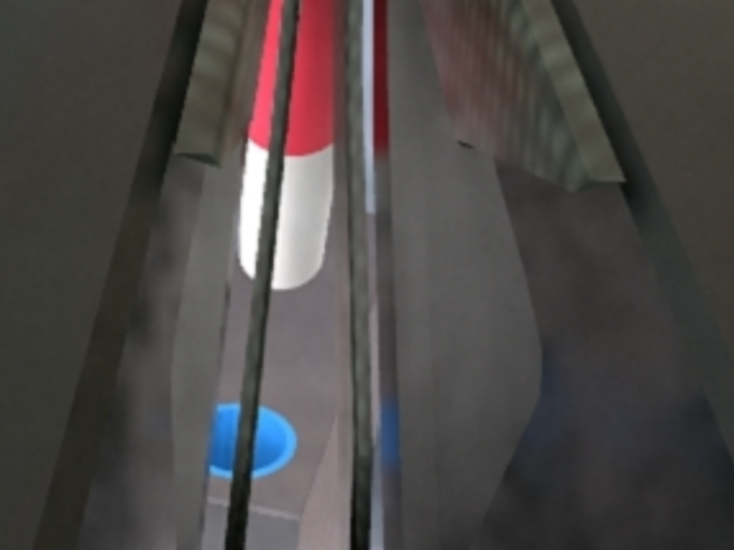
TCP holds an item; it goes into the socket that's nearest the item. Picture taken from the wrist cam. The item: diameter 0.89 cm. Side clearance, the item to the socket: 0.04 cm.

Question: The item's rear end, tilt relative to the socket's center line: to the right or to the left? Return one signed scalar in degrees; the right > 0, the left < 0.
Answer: -1
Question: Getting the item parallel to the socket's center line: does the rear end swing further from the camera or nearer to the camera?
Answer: Further
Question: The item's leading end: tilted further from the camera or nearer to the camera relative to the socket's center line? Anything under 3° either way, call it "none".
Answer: Further
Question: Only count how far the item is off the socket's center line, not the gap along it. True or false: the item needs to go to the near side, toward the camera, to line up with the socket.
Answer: False
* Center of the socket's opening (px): (239, 439)
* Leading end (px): (280, 260)
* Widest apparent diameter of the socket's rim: 96 px
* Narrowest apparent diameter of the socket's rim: 63 px
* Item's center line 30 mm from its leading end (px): (298, 35)
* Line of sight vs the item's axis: 37°
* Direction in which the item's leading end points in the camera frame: [-0.11, 0.72, 0.68]
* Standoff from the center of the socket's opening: 23 mm
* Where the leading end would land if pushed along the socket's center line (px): (263, 458)
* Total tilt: 21°
